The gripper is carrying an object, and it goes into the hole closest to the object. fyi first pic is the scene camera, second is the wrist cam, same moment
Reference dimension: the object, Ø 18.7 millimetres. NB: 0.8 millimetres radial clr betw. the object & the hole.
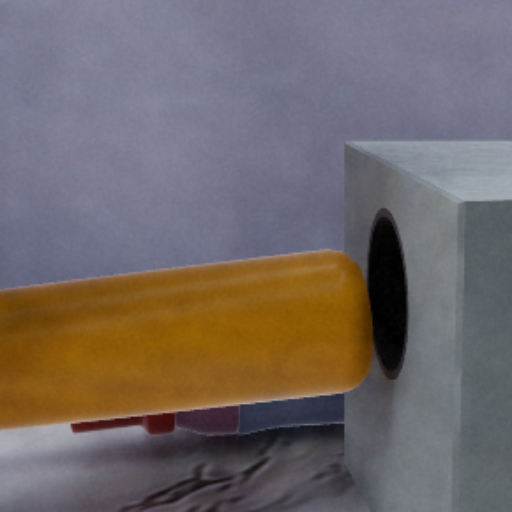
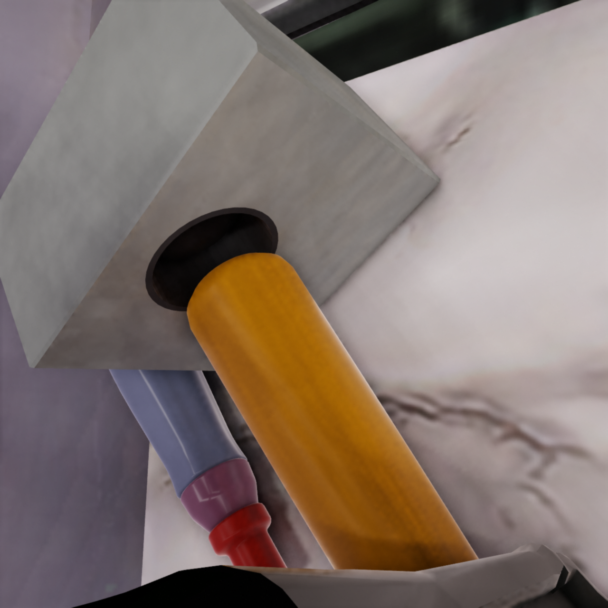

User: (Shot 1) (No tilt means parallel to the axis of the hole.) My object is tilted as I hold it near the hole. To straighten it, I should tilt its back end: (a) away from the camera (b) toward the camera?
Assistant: b

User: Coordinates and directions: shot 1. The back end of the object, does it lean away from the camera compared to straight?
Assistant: Yes

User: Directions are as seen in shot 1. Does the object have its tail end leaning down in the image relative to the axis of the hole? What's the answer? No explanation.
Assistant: Yes

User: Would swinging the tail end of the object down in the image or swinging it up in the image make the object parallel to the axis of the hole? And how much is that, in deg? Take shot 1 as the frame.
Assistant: 3° up

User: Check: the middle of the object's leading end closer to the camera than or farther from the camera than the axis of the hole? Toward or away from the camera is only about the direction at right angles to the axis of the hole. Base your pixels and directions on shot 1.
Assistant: Farther
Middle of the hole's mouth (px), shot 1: (386, 293)
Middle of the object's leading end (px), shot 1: (364, 317)
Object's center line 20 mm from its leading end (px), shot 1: (203, 336)
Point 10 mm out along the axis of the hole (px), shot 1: (308, 298)
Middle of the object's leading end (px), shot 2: (233, 282)
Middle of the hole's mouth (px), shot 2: (215, 263)
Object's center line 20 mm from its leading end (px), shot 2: (295, 384)
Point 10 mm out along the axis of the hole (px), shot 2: (243, 310)
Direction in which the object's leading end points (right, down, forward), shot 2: [-0.51, -0.75, 0.41]
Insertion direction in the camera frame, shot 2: [-0.49, -0.73, 0.47]
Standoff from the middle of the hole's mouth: 0.0026 m
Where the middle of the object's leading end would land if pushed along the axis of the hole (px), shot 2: (226, 271)
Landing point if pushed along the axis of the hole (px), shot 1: (383, 316)
